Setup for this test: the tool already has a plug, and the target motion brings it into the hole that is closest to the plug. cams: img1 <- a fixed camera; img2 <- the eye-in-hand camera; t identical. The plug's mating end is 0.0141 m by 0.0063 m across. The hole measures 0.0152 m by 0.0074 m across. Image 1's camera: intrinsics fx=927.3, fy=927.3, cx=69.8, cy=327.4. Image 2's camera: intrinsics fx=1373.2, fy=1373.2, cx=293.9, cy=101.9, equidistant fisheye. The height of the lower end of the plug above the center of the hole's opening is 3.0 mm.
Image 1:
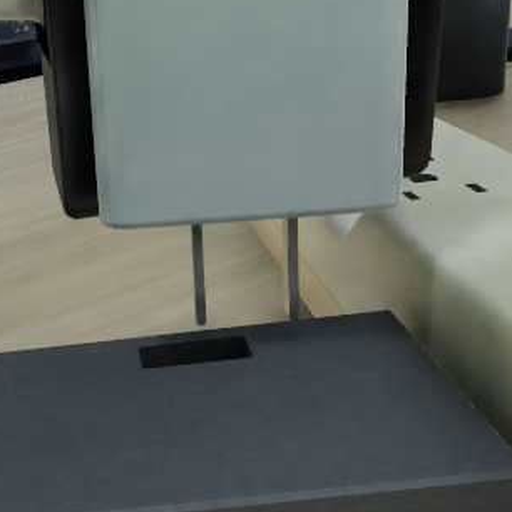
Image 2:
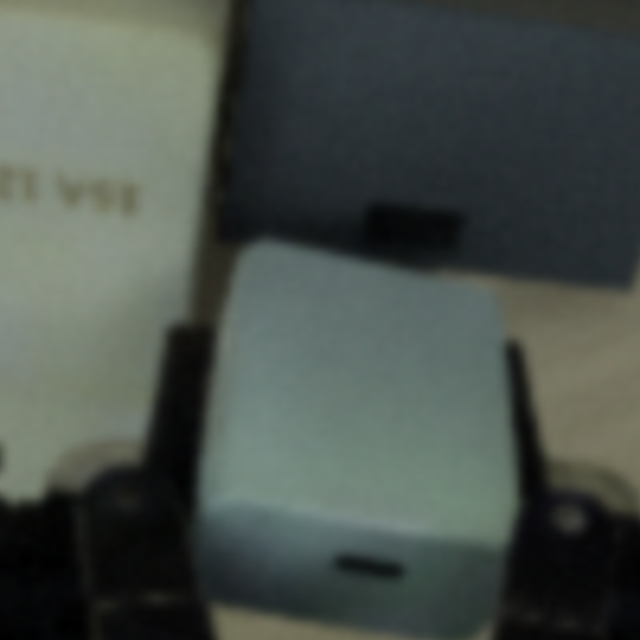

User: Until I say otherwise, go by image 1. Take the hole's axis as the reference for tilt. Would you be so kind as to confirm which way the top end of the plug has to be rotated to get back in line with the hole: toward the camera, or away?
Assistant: Toward
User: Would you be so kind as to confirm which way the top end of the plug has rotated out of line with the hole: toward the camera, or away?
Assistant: Away
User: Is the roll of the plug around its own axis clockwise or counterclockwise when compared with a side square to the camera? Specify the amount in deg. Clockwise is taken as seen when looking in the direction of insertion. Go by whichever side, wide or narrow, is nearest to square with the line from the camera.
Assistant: counterclockwise, 4°
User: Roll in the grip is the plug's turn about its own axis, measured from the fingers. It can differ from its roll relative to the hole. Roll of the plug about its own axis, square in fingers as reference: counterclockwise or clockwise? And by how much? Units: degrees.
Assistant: clockwise, 12°
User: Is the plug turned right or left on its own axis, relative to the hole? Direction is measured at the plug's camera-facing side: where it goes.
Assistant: left
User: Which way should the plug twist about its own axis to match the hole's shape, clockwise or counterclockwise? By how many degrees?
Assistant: counterclockwise, 6°
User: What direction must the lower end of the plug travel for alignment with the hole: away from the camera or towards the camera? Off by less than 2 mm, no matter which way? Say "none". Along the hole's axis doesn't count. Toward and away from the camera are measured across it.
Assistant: towards
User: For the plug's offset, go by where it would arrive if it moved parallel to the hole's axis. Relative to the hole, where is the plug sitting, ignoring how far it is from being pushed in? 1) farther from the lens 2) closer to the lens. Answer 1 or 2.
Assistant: 1
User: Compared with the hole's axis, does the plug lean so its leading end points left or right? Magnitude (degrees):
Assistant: 0°
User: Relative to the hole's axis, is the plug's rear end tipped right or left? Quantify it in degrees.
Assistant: 0°
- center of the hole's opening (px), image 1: [194, 352]
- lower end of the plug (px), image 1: [245, 317]
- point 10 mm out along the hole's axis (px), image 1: [189, 285]
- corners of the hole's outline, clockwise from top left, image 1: [138, 347], [244, 335], [253, 357], [142, 369]
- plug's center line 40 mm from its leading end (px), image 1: [233, 18]
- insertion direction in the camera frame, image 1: [0.12, 0.92, 0.39]
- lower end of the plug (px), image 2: [360, 249]
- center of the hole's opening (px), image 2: [413, 227]
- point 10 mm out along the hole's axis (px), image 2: [417, 264]
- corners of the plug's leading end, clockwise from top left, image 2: [320, 224], [410, 244], [398, 274], [310, 255]
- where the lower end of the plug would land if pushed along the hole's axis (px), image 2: [359, 239]
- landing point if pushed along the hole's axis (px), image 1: [246, 336]
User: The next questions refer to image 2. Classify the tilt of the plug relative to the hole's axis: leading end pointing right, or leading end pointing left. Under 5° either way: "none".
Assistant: none
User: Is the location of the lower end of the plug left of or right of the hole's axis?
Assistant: left
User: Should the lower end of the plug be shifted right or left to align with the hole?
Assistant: right
